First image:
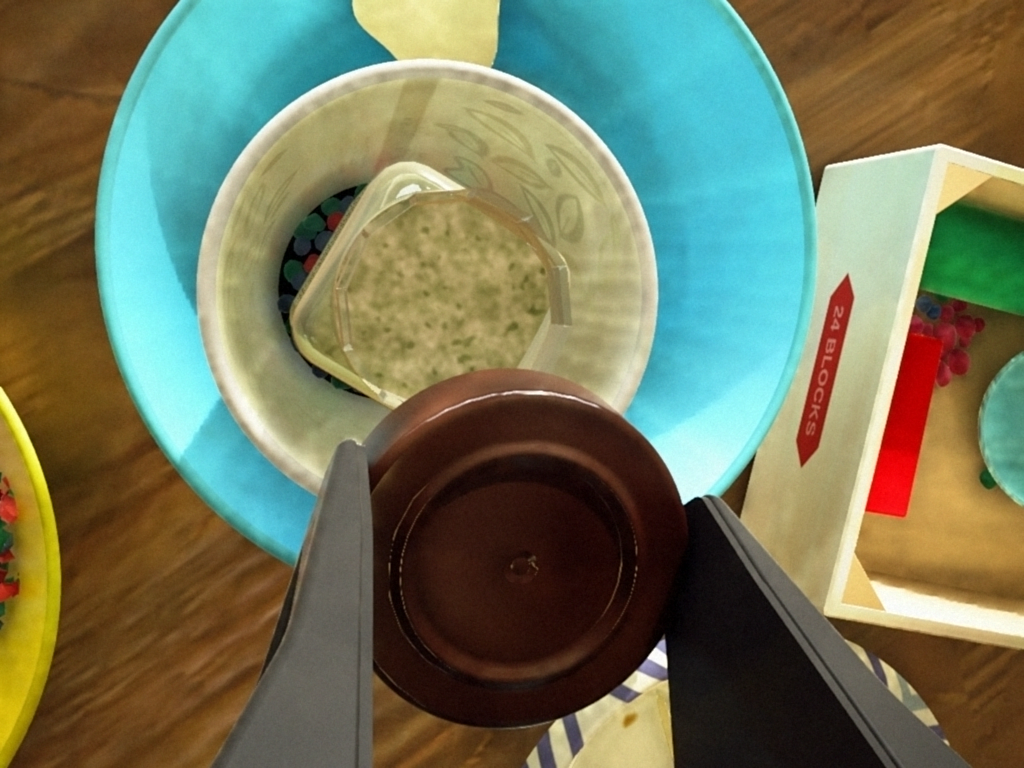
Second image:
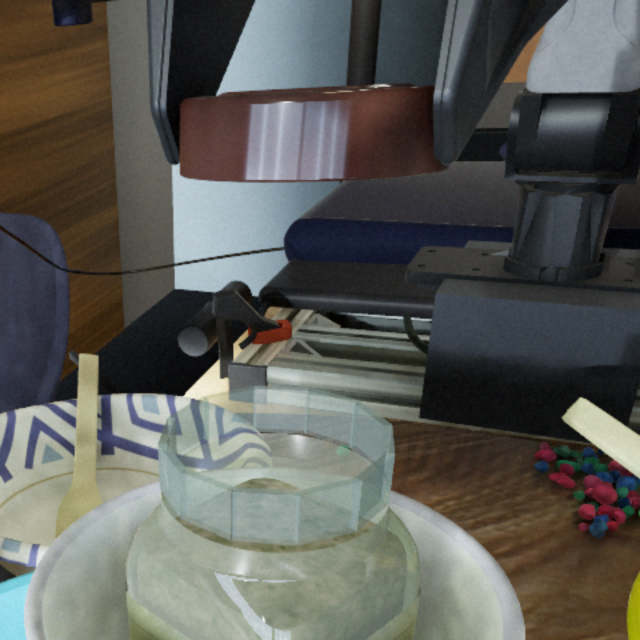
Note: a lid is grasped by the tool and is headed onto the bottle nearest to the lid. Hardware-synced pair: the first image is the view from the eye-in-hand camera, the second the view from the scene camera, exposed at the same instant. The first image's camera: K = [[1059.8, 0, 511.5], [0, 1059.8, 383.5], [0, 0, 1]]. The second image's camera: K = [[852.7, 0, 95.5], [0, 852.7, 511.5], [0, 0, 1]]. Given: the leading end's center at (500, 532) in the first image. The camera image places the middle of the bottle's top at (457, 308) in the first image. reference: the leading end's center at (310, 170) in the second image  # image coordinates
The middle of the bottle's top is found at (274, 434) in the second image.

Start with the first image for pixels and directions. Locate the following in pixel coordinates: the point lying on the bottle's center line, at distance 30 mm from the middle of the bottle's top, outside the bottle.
(493, 314)
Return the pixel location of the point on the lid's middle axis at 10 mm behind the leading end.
(516, 561)
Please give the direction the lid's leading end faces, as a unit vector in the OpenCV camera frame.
[-0.21, -0.23, 0.95]
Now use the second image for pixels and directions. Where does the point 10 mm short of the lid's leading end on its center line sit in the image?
(314, 105)
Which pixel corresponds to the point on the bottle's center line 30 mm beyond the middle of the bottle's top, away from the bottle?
(280, 254)
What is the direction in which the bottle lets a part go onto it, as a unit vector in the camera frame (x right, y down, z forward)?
[0.08, 0.84, 0.54]
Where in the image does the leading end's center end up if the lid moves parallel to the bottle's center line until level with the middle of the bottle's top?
(300, 365)
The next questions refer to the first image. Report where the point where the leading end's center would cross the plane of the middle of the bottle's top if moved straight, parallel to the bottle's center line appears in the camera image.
(457, 481)
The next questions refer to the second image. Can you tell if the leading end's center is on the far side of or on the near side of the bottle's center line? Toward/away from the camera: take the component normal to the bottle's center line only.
far side
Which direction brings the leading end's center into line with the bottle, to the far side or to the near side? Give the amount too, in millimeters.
near side, 28 mm
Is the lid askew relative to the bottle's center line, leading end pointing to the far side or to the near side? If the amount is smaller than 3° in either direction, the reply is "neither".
near side
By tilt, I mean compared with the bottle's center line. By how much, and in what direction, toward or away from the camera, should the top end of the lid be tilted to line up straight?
7° toward the camera
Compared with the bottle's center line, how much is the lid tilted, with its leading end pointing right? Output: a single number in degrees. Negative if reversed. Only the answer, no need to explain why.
-1
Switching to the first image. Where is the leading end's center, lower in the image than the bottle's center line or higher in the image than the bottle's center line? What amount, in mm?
lower, 29 mm
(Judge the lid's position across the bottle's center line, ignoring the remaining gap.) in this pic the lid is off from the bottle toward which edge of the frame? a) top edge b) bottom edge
b
